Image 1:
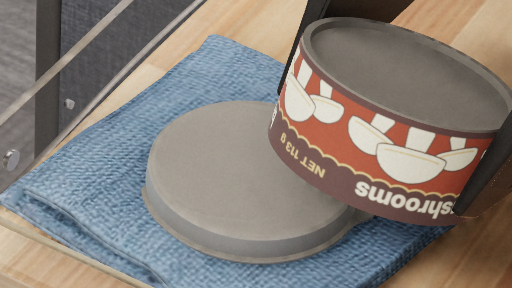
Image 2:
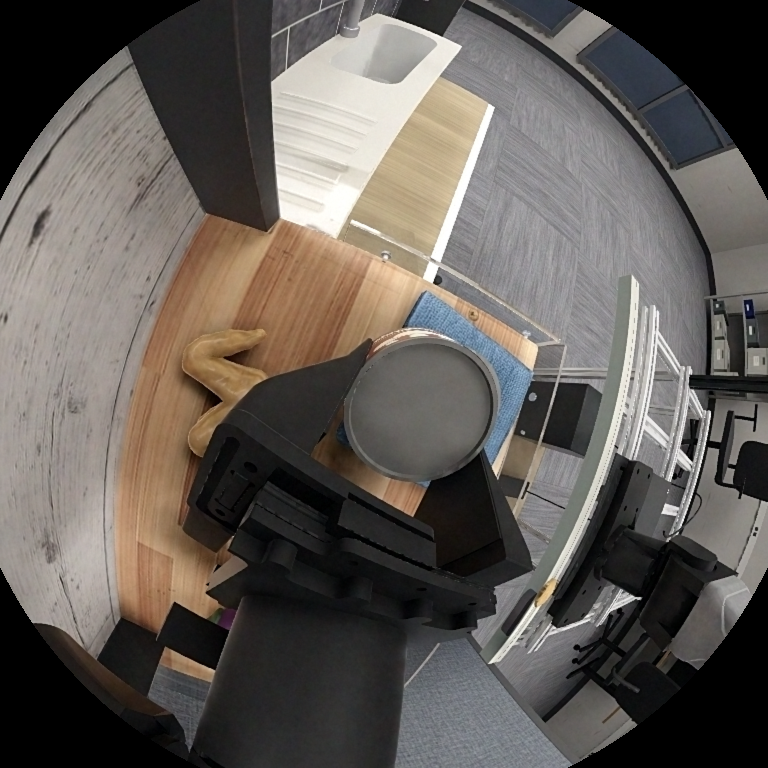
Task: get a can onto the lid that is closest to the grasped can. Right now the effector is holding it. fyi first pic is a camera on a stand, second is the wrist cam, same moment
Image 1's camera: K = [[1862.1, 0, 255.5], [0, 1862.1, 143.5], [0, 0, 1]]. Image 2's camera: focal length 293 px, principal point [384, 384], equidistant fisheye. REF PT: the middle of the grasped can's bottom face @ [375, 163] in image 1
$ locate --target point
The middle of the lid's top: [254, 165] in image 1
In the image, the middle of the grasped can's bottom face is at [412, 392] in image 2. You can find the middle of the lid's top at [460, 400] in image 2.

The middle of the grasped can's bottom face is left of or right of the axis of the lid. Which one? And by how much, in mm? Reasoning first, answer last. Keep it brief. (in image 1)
Leading end at [375, 163], lid at [254, 165]
Gap along the axis ≈ 12.9 mm
Pushed straight on, it lands at [369, 197]
Its miss has a component of 119.0 px right
Scale that way ≈ 3.41 px/mm
Offset = 119.0 / 3.41 = 34.9 mm
Answer: 34.9 mm right

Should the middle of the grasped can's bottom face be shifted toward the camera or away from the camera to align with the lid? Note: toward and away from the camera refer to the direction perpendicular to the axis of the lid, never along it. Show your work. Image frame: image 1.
Image 1: leading end at [375, 163], lid at [254, 165]
Image 2: leading end at [412, 392], lid at [460, 400]
Let g be the gap along the axis, d the offset away from image 1's camera, and s the offset to the right in image 1
s ≈ 34.9 mm
In image 1 it looks 4.5 mm out along the axis: 0.75 g + 0.66 d - 0.03 s = 4.5
In image 2 it looks 0.4 mm across the axis (down is positive): 0.98 d + 0.2 s = 0.4
Solving: g = 13.3 mm, d = -6.7 mm
Answer: away

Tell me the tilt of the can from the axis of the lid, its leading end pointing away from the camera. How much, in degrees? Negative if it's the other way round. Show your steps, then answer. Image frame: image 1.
If it were straight, the can would be seen about 50° from end-on
It's seen about 66° from end-on
Its tail end leans 66 - 50 = 16° away from the camera, so its leading end points toward the camera
Answer: -16
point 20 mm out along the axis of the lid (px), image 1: [260, 113]
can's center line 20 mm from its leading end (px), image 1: [399, 103]
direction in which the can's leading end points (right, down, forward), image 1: [-0.31, 0.86, 0.41]
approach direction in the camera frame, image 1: [-0.09, 0.76, 0.65]
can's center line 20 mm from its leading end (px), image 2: [419, 407]
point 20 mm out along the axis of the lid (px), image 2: [479, 403]
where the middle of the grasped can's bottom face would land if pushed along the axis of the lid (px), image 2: [404, 390]
